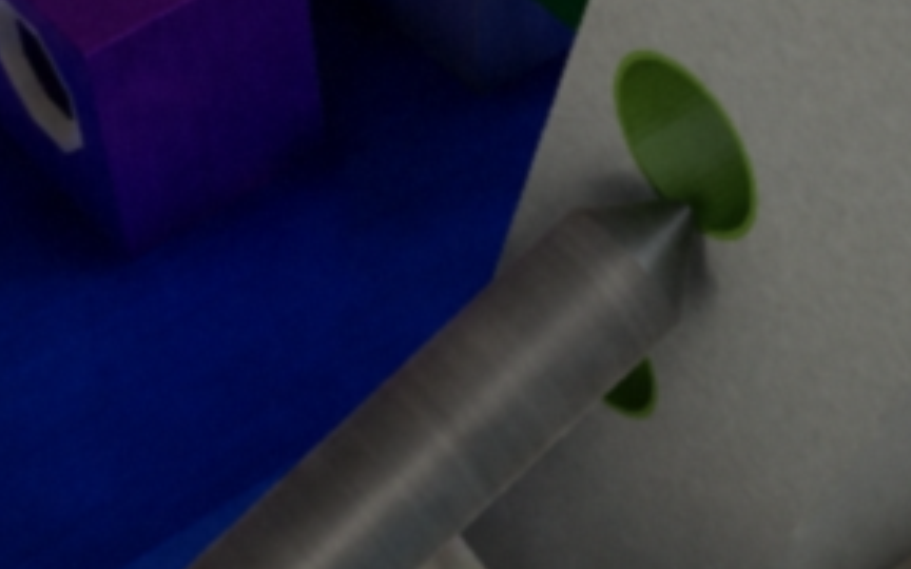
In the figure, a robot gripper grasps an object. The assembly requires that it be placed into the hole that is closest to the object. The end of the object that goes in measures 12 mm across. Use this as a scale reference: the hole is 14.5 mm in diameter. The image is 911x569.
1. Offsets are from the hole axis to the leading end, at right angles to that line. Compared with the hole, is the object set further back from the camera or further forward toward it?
Further back
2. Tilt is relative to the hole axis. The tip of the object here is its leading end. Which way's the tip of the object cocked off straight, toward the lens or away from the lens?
Toward
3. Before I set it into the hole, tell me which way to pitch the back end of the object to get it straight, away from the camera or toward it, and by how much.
Toward the camera by 17°
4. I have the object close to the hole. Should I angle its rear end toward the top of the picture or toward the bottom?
Top
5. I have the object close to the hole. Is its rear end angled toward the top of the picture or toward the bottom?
Bottom
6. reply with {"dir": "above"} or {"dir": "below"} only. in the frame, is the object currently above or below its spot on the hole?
{"dir": "below"}
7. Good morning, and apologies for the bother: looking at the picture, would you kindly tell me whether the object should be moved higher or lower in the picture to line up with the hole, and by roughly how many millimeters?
Higher, by 4 mm
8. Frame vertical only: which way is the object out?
Toward the bottom
